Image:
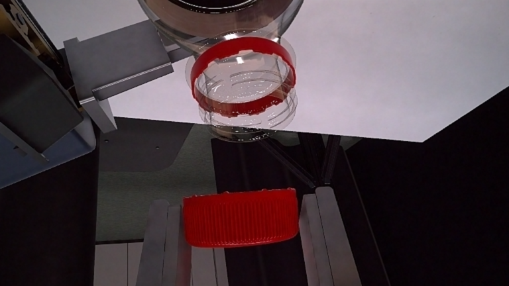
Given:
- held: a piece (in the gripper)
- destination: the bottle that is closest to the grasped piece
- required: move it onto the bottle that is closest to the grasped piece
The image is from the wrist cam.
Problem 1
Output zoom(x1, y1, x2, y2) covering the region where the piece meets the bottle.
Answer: zoom(100, 36, 350, 286)
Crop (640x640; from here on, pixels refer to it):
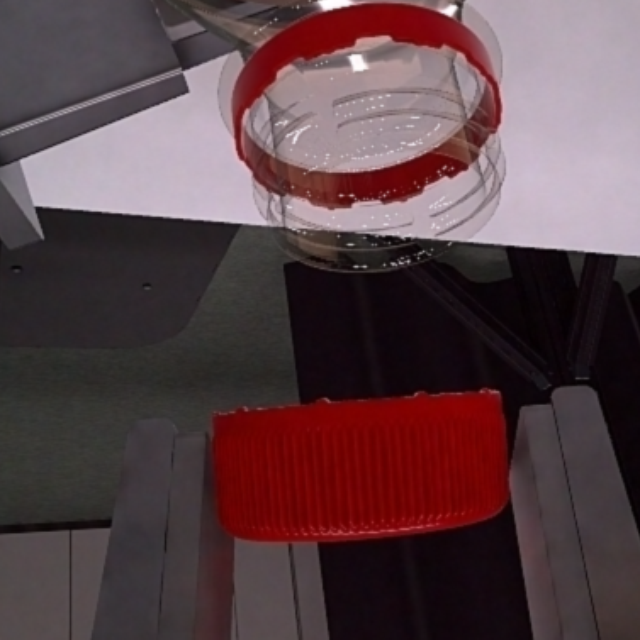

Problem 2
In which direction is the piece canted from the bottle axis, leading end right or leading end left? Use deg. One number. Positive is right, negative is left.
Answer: 5

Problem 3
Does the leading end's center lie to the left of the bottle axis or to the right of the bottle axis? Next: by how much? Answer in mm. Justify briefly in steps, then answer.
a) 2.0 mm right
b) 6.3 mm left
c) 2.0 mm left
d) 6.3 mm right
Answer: Leading end at [357, 400], bottle at [386, 215]
Gap along the axis ≈ 17.2 mm
Pushed straight on, it lands at [335, 259]
Its miss has a component of 57.7 px left
Scale that way ≈ 9.12 px/mm
Offset = 57.7 / 9.12 = 6.3 mm
=> b

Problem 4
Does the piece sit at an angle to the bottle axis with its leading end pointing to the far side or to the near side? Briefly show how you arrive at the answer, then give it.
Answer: If it were straight, the piece would be seen about 69° from end-on
It's seen about 88° from end-on
Its rear end leans 88 - 69 = 19° to the far side, so its leading end points to the near side
=> near side

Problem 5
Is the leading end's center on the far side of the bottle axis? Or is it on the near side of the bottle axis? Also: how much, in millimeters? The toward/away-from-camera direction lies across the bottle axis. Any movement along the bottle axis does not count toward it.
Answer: 7.4 mm to the far side

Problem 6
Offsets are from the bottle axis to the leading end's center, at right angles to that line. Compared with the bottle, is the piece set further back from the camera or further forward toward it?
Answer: Further back

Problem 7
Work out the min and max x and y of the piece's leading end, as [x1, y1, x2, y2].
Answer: [212, 387, 499, 412]

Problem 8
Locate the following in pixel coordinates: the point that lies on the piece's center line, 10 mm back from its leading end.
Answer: [364, 498]

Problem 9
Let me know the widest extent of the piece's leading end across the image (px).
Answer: 288

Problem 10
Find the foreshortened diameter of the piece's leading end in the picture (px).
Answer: 9

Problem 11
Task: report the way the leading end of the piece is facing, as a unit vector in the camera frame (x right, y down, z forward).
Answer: [-0.08, -0.98, 0.16]

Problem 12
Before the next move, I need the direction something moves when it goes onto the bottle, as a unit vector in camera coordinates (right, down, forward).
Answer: [-0.16, -0.87, 0.47]

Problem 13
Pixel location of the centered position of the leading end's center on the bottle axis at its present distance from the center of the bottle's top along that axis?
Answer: [414, 362]

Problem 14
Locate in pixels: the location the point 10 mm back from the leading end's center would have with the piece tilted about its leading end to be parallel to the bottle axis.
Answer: [371, 494]
